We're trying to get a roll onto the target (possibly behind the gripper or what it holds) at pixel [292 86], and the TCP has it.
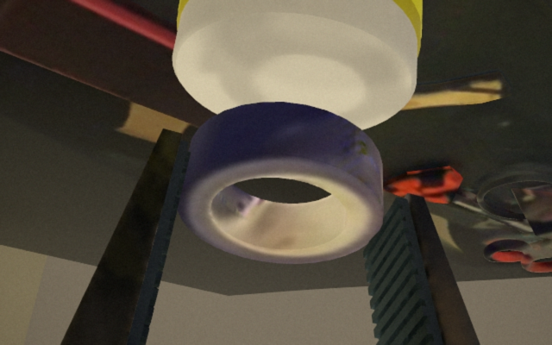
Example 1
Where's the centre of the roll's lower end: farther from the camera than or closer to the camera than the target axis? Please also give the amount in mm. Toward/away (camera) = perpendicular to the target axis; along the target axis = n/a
Closer, 6.2 mm
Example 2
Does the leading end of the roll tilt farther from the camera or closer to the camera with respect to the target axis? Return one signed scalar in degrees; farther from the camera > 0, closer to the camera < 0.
15
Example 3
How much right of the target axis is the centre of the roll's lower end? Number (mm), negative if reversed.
0.5
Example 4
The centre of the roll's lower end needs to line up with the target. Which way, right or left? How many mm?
Left, 0.5 mm
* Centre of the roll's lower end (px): (284,167)
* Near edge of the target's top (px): (300,10)
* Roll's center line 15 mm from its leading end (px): (279,212)
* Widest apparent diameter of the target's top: 244 px
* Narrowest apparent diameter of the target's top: 125 px
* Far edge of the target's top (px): (286,136)
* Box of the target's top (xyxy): [172, 10, 415, 136]
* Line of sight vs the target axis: 60 degrees
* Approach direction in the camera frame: [0.11, -0.93, 0.35]
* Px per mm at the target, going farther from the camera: 1.6
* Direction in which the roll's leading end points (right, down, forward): [0.09, -0.80, 0.59]
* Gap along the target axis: 29.7 mm
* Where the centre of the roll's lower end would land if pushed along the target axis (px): (294,76)
